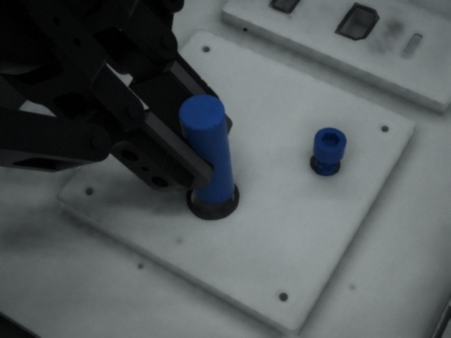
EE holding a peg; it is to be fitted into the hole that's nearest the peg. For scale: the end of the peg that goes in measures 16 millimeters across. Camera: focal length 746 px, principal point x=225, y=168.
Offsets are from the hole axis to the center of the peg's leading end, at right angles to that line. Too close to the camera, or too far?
Too far.
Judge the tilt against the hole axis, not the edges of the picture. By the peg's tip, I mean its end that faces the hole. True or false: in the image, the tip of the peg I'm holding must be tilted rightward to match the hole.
False
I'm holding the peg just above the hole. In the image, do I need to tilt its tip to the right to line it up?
No
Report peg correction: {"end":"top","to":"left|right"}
{"end":"top","to":"right"}
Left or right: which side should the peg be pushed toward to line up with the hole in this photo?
left
